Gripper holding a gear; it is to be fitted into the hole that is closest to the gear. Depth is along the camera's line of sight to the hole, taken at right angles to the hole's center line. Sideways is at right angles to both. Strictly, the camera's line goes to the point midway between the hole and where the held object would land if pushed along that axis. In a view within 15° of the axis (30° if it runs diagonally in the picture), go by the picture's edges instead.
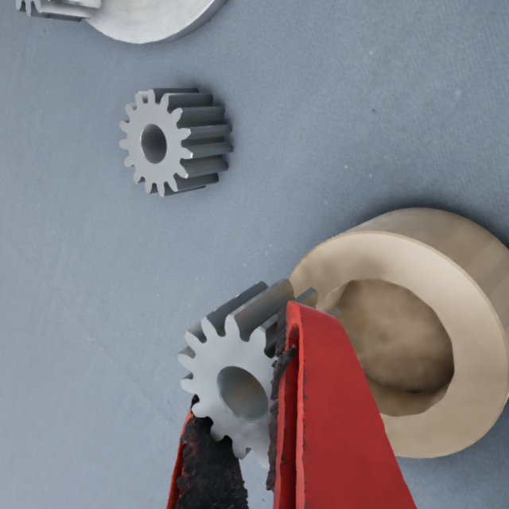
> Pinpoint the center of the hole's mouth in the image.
[378, 348]

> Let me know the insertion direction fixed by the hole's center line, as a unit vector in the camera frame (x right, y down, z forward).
[0.60, -0.25, 0.76]

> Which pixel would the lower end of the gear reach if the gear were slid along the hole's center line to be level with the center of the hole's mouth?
[327, 323]

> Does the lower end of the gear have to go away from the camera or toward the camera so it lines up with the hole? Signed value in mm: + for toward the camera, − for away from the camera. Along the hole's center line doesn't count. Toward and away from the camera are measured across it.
8.6

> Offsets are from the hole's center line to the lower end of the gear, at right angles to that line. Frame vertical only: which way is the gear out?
Toward the top

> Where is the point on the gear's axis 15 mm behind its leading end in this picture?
[264, 373]

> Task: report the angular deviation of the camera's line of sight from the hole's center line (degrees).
34

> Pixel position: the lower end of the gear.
[293, 347]

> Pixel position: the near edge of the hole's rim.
[431, 307]

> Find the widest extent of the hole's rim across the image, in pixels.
154

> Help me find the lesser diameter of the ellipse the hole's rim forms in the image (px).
122

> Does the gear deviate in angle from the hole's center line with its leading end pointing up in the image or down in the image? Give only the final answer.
Up

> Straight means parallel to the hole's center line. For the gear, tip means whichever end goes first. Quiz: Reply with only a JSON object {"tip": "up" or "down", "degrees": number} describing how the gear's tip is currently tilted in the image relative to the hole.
{"tip": "up", "degrees": 4}

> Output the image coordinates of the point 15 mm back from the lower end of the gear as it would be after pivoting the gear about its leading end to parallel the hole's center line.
[262, 370]
